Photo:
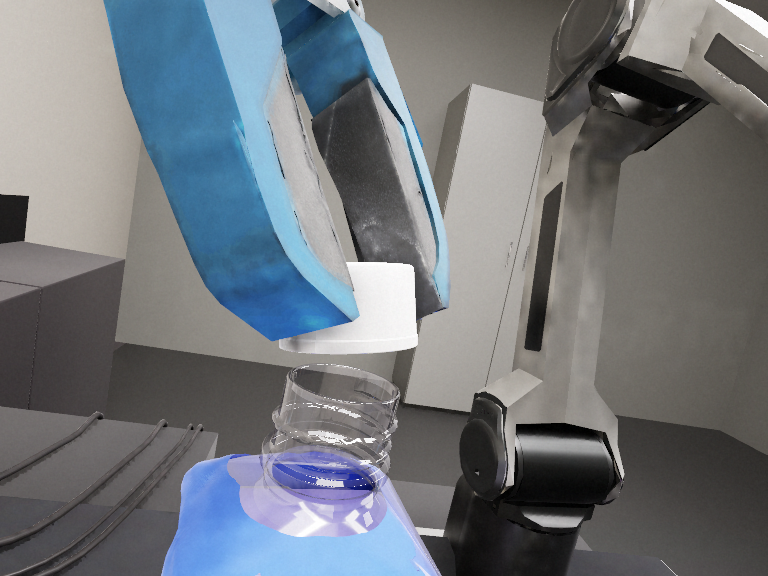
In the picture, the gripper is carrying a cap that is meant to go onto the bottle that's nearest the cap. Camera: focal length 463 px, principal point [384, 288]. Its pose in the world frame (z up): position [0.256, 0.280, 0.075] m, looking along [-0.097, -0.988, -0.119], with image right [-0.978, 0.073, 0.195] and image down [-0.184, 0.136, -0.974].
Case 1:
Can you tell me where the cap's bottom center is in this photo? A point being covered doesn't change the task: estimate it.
[349, 345]
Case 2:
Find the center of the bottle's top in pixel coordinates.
[344, 380]
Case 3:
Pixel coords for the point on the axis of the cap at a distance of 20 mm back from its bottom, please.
[348, 277]
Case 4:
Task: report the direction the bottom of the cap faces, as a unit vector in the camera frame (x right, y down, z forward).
[0.01, 1.00, -0.01]
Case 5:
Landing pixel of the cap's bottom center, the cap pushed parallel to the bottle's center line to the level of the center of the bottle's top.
[342, 377]
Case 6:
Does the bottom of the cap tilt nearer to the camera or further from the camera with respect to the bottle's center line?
Nearer
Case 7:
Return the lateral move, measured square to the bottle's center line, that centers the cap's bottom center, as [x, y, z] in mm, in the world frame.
[-0.7, 2.7, 0.0]
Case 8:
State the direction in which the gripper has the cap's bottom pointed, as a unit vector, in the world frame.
[-0.19, 0.14, -0.97]
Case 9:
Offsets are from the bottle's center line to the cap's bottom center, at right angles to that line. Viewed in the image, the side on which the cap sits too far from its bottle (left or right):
Left
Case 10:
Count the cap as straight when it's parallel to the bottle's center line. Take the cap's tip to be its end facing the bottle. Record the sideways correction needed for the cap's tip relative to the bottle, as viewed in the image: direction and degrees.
Left, 11°
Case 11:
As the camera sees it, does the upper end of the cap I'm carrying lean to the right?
No
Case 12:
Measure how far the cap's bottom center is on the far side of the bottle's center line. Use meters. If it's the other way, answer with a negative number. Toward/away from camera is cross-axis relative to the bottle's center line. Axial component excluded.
0.0027
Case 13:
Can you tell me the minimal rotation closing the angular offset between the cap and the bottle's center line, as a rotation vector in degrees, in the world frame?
[-8, -11, 0]
